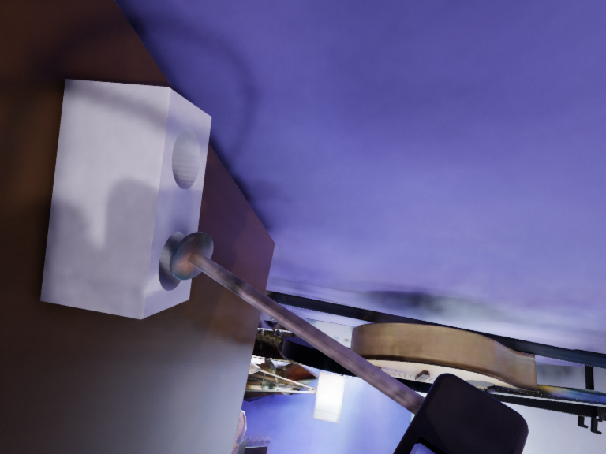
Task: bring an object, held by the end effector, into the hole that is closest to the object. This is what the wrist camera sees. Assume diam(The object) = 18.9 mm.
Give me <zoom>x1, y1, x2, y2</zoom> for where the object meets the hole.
<zoom>120, 70, 400, 350</zoom>
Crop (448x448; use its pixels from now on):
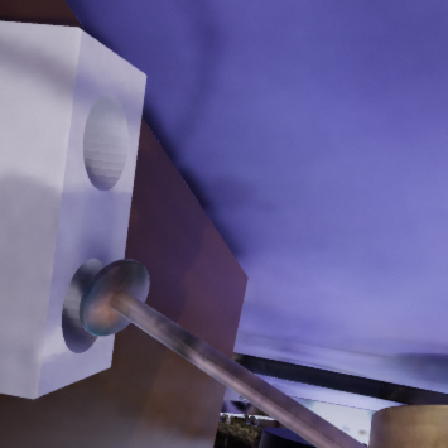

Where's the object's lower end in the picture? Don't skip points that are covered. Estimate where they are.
(112, 296)

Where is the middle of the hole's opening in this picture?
(87, 305)

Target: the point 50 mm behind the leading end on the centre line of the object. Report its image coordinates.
(287, 410)

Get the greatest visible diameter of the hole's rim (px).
96 px

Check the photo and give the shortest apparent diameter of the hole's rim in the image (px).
45 px

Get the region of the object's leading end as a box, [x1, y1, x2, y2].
[77, 257, 144, 333]

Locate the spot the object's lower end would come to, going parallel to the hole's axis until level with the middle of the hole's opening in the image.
(94, 293)

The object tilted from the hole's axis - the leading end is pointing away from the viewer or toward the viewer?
Away

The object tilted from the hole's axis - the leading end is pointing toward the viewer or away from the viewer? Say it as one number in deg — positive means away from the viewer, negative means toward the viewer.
16

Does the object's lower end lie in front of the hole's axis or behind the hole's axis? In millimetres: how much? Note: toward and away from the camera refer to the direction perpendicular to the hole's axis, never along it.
Behind, 2 mm

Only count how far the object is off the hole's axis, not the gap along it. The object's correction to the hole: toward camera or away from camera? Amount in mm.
Toward camera, 2 mm.

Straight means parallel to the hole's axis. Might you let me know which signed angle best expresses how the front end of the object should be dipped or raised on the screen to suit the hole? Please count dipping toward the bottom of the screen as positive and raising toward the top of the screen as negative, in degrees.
+19°

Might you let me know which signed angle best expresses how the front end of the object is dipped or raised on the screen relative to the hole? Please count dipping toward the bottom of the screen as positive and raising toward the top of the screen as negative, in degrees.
-19°

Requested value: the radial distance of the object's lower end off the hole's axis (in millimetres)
4 mm
